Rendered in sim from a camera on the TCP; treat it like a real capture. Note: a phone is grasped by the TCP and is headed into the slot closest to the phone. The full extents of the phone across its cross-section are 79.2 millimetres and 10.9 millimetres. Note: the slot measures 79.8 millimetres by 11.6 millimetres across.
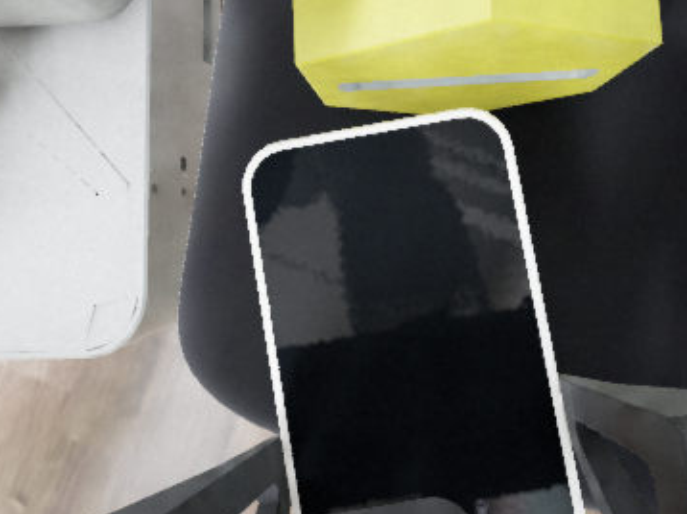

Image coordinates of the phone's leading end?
(369, 126)
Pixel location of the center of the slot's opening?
(466, 80)
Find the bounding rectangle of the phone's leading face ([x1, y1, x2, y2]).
[260, 104, 477, 146]
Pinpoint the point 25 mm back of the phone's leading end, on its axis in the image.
(384, 209)
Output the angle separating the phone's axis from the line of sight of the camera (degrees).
81
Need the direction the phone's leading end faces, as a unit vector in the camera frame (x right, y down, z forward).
[-0.17, -0.98, 0.08]
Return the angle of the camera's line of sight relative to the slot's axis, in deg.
77
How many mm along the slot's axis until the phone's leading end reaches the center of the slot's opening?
18 mm
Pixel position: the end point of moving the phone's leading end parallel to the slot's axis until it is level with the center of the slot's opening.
(366, 65)
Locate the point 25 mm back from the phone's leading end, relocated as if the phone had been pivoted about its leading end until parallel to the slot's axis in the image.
(373, 210)
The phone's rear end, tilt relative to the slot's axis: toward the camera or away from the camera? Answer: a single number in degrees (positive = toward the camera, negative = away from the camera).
-1
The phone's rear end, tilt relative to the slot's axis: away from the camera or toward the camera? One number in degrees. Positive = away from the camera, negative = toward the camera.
+1
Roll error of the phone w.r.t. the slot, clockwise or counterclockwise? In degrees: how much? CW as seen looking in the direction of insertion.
1° counterclockwise
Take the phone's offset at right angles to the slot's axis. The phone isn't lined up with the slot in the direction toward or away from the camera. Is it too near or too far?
Too near
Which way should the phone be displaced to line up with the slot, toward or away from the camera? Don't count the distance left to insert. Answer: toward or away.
away
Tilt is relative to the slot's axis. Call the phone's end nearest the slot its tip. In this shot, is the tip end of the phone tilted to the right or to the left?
It's tilted to the left.
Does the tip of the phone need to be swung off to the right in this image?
Yes.
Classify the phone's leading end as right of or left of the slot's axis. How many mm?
31 mm left
